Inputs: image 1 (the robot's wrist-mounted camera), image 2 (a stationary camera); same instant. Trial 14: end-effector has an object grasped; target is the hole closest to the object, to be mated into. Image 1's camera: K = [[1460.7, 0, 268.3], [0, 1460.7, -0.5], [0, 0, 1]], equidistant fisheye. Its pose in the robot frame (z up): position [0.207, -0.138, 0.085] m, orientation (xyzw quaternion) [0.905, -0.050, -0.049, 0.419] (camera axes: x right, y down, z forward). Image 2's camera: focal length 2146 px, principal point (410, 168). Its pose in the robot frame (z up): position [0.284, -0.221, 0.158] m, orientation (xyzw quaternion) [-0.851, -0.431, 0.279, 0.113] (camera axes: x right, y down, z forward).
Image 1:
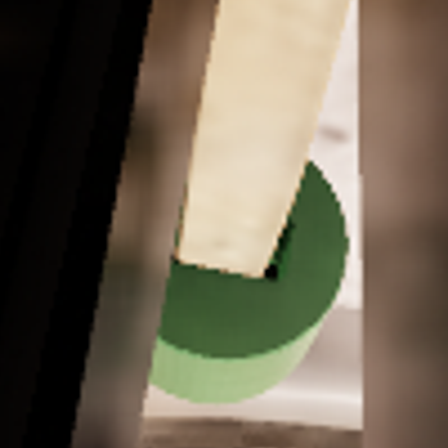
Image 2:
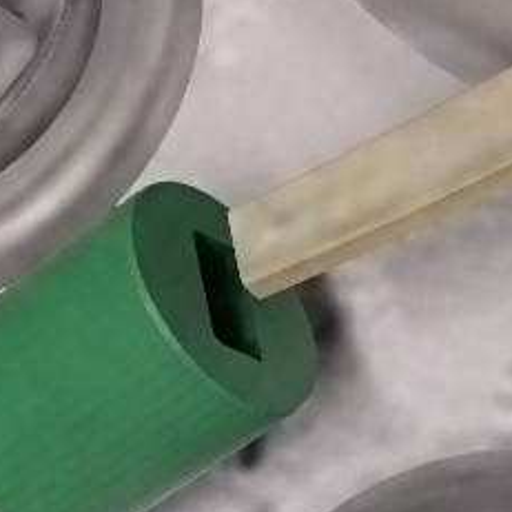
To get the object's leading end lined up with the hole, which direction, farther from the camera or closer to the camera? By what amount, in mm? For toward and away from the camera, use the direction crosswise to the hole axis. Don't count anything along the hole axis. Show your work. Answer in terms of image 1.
Image 1: leading end at (222, 255), hole at (227, 240)
Image 2: leading end at (242, 254), hole at (227, 294)
Let g be the gap along the axis, d the offset away from image 1's camera, and s the offset to the right in image 1
s ≈ -0.1 mm
In image 1 it looks -1.3 mm out along the axis: 0.27 g + 0.96 d = -1.3
In image 2 it looks 2.8 mm out along the axis: 0.88 g + 0.35 d - 0.33 s = 2.8
Solving: g = 4.1 mm, d = -2.5 mm
=> farther, 2.5 mm

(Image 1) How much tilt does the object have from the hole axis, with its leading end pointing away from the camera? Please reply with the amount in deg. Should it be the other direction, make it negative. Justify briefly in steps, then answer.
If it were straight, the object would be seen about 15° from end-on
It's seen about 27° from end-on
Its tail end leans 27 - 15 = 12° farther from the camera, so its leading end points closer to the camera
=> -12

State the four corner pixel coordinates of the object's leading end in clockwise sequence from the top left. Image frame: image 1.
(181, 232), (269, 250), (263, 278), (174, 259)

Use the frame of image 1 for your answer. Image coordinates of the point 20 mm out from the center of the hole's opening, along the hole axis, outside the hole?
(242, 169)

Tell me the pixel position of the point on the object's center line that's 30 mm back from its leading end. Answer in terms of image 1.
(264, 53)

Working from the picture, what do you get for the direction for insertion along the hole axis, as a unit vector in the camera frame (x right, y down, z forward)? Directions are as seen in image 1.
[-0.08, 0.42, 0.90]

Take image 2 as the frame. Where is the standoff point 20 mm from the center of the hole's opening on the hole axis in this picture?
(416, 161)

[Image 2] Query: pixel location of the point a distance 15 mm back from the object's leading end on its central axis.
(409, 171)

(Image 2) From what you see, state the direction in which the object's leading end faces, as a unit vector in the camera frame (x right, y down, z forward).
[-0.87, 0.43, 0.23]

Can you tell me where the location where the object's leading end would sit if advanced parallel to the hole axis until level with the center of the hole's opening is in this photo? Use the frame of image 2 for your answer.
(204, 281)

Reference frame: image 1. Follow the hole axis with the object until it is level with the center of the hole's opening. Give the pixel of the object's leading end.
(219, 267)
